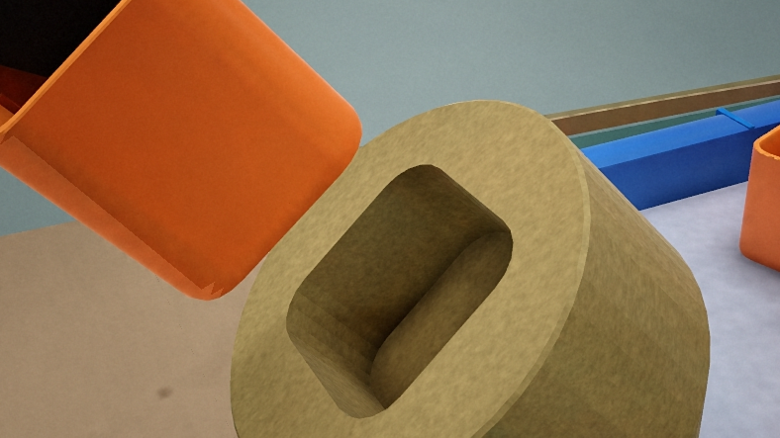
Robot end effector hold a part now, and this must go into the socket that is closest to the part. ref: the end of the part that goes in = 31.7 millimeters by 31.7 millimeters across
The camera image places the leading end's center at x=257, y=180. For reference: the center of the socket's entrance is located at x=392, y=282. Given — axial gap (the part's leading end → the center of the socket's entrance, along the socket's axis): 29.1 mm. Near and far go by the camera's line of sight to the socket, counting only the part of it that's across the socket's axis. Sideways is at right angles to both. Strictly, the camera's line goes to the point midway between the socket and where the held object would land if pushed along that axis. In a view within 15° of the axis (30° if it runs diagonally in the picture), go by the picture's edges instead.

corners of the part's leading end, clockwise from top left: x=297, y=59, x=383, y=136, x=209, y=324, x=150, y=217
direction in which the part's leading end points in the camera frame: [0.61, 0.57, 0.55]
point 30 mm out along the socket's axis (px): x=252, y=174
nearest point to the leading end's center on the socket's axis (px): x=256, y=177

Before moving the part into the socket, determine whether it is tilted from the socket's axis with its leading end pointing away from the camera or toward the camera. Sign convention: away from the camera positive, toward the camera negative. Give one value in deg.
-1

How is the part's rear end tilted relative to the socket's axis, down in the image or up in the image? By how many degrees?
up, 1°

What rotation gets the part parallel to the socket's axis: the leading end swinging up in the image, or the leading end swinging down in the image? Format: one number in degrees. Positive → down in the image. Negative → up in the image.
-1

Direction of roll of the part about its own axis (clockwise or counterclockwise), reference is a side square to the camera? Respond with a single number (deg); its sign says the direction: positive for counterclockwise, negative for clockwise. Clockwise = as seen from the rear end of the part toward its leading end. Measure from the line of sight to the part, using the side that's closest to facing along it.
-6

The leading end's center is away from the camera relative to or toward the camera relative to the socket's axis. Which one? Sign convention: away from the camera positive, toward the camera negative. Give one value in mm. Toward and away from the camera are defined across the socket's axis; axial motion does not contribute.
-0.6

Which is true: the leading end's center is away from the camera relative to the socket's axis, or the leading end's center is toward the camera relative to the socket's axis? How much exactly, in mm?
toward, 0.6 mm
